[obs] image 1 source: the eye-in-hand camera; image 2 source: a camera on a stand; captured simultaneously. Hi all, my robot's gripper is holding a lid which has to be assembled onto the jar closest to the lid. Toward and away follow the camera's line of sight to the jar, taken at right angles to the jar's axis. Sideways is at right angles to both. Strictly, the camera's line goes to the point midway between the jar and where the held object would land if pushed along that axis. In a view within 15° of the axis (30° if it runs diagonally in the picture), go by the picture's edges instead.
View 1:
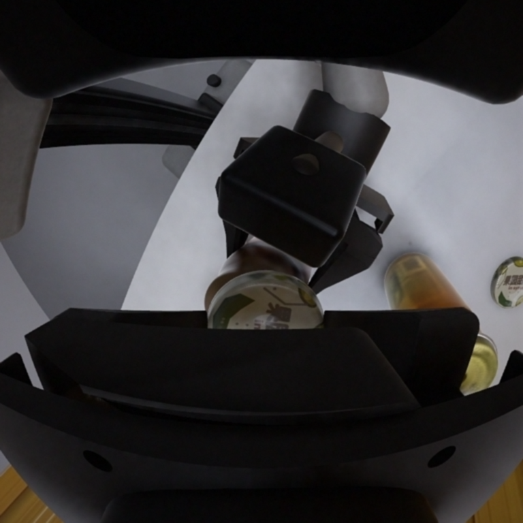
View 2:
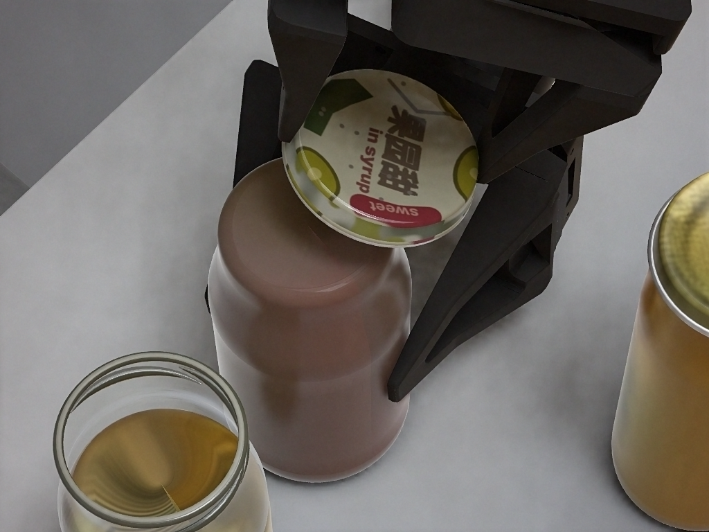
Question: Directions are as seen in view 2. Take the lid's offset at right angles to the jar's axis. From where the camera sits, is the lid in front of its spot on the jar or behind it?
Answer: behind

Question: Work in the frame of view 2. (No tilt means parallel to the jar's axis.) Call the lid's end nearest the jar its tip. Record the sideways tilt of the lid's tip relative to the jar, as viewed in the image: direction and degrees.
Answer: Left, 17°

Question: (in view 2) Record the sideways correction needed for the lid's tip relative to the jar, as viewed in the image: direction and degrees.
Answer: Right, 17°

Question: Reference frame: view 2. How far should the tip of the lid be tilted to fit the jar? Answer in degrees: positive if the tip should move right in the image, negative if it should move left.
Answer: +17°

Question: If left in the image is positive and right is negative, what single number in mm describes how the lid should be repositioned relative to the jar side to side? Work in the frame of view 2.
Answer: +21.6 mm

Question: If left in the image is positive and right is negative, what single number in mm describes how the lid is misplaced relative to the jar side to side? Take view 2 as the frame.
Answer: -21.6 mm

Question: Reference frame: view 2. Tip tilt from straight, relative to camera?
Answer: 3° toward the camera.

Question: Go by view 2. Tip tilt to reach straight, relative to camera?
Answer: 3° away from the camera.

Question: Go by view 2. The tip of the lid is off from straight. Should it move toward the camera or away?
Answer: away
